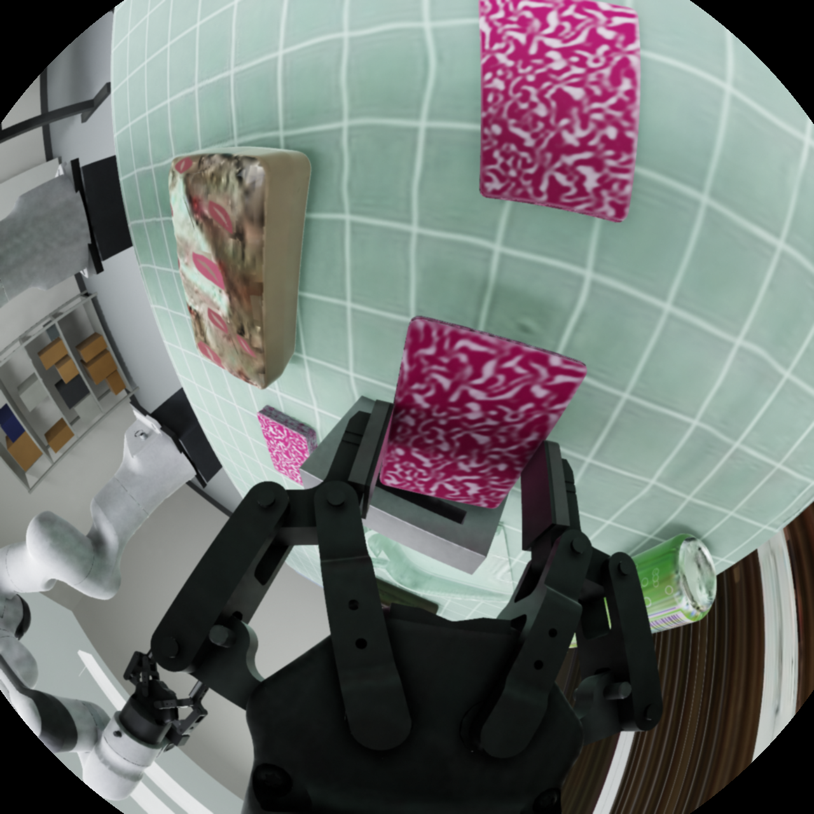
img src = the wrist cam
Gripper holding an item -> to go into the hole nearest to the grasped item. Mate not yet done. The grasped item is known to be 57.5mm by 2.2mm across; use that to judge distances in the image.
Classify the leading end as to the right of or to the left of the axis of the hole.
Right
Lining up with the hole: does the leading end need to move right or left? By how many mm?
Left, 14.1 mm
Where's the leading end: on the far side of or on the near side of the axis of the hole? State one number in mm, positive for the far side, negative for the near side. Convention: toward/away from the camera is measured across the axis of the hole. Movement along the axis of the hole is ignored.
-5.6
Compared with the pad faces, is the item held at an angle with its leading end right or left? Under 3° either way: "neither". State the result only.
neither
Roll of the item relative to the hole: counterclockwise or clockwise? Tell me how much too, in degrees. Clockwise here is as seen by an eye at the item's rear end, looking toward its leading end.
Counterclockwise, 15°
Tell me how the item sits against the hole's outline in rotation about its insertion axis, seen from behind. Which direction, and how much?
Counterclockwise, 15 degrees
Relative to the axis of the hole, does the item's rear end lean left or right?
Right
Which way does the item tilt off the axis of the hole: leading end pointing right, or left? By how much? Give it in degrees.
Left, 4°
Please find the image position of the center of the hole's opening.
(408, 493)
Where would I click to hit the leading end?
(437, 496)
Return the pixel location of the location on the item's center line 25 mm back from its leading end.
(451, 466)
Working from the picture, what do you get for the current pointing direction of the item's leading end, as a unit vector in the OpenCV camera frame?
[-0.16, 0.70, 0.69]
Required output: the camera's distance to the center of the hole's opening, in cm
17.6 cm
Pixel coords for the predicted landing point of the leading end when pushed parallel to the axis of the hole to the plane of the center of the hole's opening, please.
(433, 509)
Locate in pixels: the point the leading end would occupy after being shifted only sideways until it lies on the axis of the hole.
(410, 480)
